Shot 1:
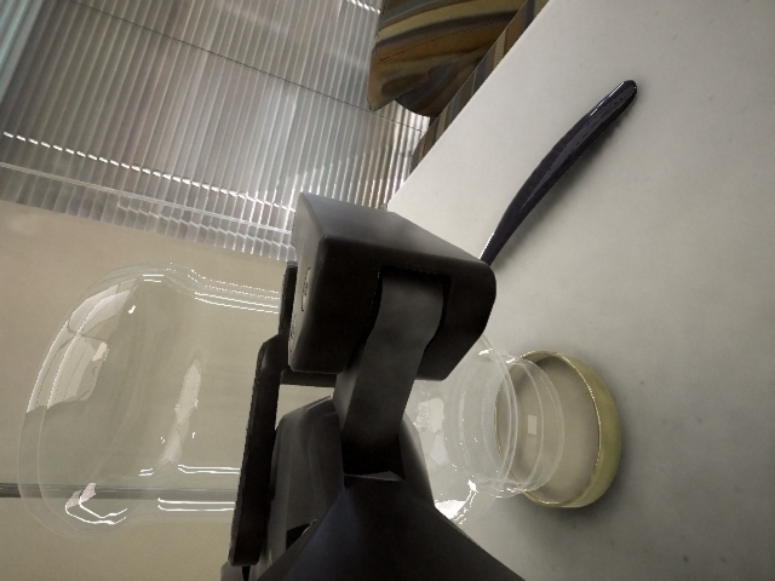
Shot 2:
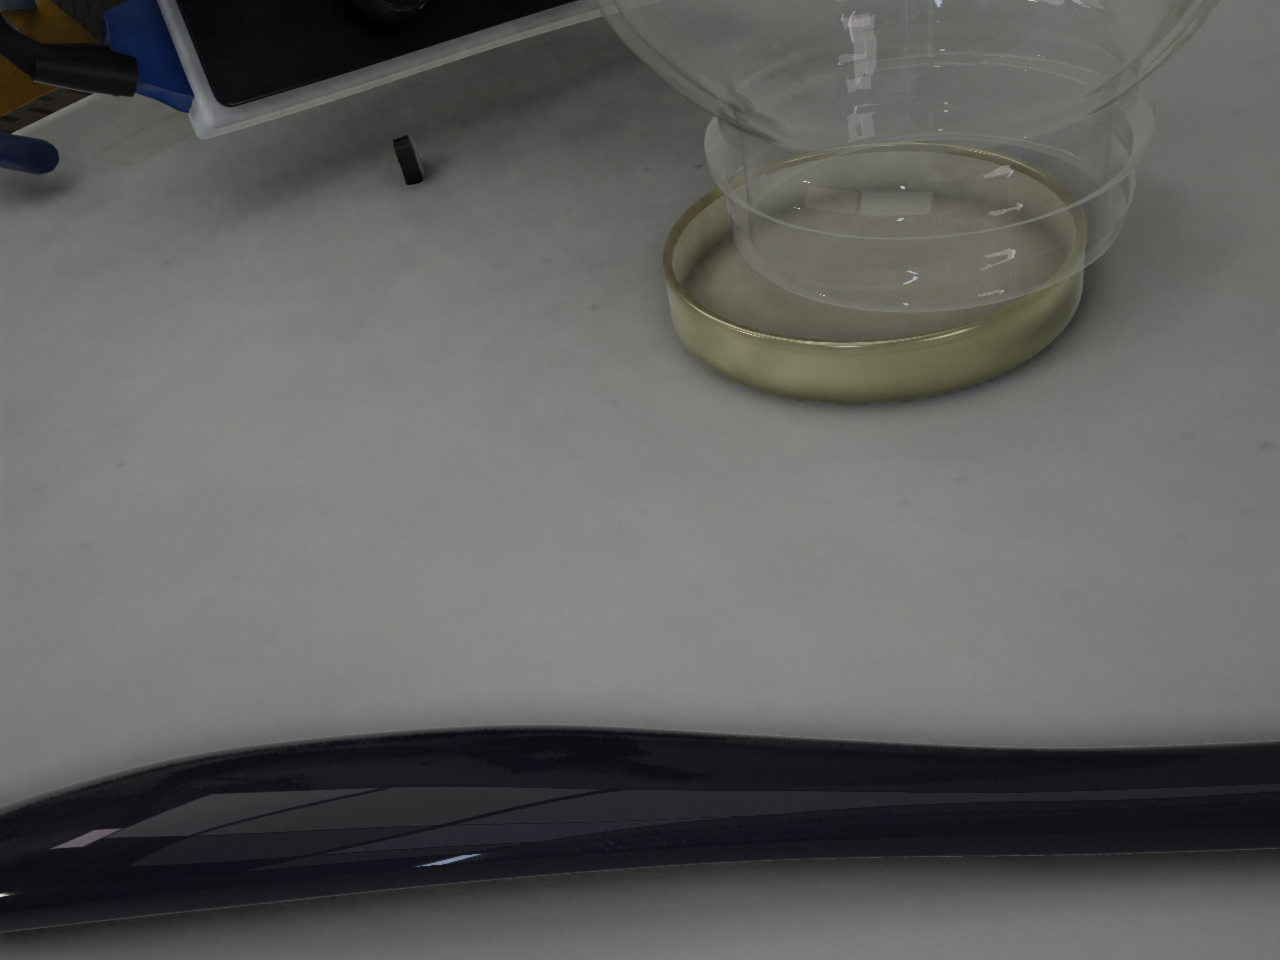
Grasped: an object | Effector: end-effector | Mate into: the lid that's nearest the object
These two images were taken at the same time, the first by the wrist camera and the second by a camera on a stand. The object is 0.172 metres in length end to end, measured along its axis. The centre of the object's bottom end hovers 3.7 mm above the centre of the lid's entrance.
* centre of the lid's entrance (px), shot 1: (537, 422)
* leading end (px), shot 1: (517, 420)
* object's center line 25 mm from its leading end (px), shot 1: (471, 416)
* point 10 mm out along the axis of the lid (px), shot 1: (519, 420)
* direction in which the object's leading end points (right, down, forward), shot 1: [0.94, 0.19, 0.29]
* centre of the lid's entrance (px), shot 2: (867, 230)
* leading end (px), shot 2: (923, 215)
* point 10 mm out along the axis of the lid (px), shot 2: (865, 172)
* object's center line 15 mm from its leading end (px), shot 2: (921, 122)
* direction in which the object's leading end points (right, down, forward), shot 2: [0.15, 0.78, 0.60]
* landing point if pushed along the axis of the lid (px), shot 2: (923, 237)
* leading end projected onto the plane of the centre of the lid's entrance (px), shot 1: (524, 421)
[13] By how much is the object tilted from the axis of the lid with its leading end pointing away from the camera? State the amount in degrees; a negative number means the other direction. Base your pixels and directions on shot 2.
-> -1
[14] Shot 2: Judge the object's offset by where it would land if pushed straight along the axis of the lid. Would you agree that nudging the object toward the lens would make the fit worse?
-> Yes
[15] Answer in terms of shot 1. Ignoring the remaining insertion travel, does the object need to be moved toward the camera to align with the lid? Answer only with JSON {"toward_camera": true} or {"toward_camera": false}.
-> {"toward_camera": true}
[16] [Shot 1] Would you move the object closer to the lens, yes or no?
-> Yes
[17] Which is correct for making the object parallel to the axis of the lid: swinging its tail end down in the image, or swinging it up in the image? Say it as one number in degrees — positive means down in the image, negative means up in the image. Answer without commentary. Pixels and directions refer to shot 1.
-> -1
